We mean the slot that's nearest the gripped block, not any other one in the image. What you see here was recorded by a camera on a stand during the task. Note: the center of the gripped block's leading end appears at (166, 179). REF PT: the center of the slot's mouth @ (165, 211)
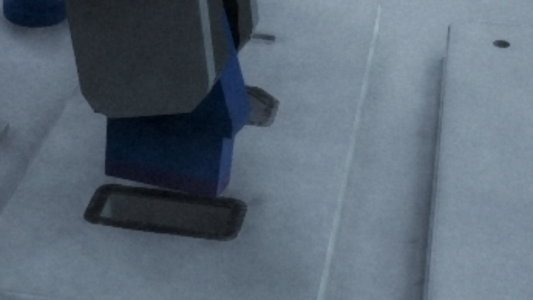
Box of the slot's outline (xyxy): [97, 191, 231, 232]
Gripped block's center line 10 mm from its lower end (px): (172, 117)
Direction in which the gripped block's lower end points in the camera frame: [-0.10, 0.90, 0.42]
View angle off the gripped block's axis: 68°
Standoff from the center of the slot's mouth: 5 mm
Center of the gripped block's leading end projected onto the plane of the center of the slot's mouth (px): (166, 206)
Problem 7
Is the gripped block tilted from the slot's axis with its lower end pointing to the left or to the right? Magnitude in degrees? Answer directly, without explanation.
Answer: Left, 4°
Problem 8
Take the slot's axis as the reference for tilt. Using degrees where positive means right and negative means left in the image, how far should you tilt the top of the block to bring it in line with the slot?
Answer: -4°
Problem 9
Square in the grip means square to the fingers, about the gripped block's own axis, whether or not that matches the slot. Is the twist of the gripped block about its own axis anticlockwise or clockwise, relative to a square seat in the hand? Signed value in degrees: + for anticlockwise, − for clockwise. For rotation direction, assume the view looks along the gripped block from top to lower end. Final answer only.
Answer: -5
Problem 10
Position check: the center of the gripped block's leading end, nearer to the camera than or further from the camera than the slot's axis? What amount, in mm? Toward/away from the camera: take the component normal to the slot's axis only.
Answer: Further, 2 mm
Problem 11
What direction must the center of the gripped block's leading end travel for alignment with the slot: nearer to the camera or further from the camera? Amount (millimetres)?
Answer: Nearer, 2 mm
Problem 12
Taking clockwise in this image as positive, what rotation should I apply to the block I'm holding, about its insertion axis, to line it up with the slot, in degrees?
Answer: -8°
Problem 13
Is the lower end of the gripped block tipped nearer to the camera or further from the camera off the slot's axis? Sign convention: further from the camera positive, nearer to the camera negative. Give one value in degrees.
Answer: -9
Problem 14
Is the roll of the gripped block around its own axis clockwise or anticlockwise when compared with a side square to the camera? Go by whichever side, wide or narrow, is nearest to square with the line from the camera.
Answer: Clockwise
